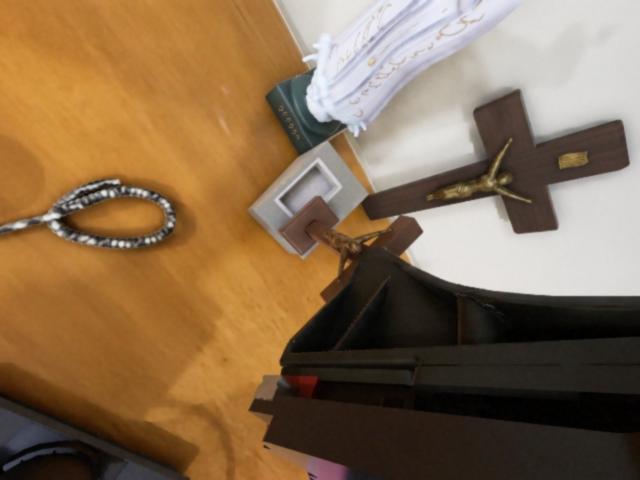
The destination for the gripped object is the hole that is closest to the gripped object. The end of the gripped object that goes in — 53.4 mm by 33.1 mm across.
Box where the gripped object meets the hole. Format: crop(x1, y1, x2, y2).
crop(190, 120, 390, 320)
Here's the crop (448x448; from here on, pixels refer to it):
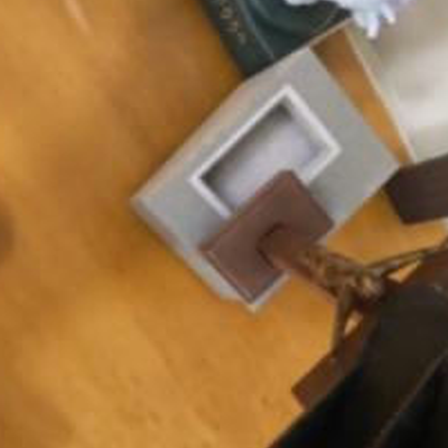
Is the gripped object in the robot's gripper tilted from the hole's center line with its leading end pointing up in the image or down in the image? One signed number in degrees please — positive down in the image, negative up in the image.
0.9
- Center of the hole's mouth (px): (267, 164)
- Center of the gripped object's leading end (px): (262, 234)
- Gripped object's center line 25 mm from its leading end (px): (278, 241)
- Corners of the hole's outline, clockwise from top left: (197, 177), (285, 93), (333, 151), (250, 233)
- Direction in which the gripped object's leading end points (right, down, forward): [-0.31, -0.18, 0.93]
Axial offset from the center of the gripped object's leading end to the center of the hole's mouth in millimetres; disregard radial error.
Can't tell exactly at this size: about 1 to 30 mm. A closer look would help.
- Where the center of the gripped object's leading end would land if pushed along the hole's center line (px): (257, 231)
